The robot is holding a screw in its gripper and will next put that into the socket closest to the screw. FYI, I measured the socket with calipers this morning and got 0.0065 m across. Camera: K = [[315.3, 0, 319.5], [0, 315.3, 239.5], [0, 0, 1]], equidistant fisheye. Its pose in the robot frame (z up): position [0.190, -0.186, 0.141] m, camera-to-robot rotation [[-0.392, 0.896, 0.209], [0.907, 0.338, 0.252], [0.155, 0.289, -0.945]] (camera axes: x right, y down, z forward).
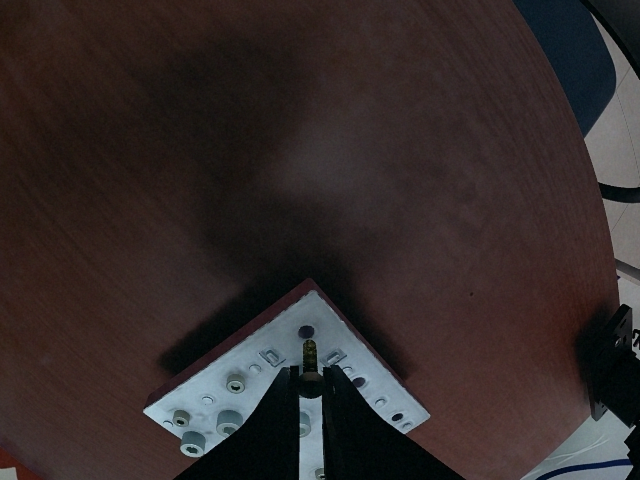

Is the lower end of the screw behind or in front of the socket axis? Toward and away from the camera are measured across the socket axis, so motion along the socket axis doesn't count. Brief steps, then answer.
Leading end at [309, 343], socket at [306, 332]
Gap along the axis ≈ 11.2 mm
Pushed straight in, it lands at [305, 327]
Its miss has a component of 5.5 px toward the viewer
Scale that way ≈ 2.06 px/mm
Offset = 5.5 / 2.06 = 2.7 mm
Final answer: In front

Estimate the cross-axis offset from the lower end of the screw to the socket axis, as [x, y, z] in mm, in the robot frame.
[2.4, 1.2, 0.0]

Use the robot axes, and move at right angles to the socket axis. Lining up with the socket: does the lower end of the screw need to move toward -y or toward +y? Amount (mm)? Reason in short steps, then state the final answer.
Move to the right ≈ -0.3 mm, along [-0.54, 0.84, 0.00]
Move away from the viewer ≈ 2.7 mm, along [0.84, 0.54, 0.00]
y: -0.3 × 0.84 + 2.7 × 0.54 = 1.2 mm
Final answer: +y, 1.2 mm

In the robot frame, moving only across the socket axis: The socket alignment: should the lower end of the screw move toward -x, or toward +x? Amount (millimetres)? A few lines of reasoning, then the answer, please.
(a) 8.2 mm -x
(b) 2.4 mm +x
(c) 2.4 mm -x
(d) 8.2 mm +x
Move to the right ≈ -0.3 mm, along [-0.54, 0.84, 0.00]
Move away from the viewer ≈ 2.7 mm, along [0.84, 0.54, 0.00]
x: -0.3 × -0.54 + 2.7 × 0.84 = 2.4 mm
Final answer: b

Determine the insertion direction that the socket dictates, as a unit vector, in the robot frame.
[0.00, 0.00, -1.00]

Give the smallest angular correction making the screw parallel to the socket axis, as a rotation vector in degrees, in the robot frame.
[-6, -3, 0]

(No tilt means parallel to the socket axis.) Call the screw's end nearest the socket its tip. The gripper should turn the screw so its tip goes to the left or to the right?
So the tip goes to the left.

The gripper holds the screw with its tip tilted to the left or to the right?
The tip is tilted to the right.

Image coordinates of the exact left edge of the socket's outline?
[298, 334]

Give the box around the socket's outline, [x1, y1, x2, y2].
[298, 325, 314, 339]

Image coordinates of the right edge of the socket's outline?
[314, 331]

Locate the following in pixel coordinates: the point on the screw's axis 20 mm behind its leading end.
[310, 380]

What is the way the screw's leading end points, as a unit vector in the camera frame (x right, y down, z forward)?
[-0.05, -0.30, 0.95]
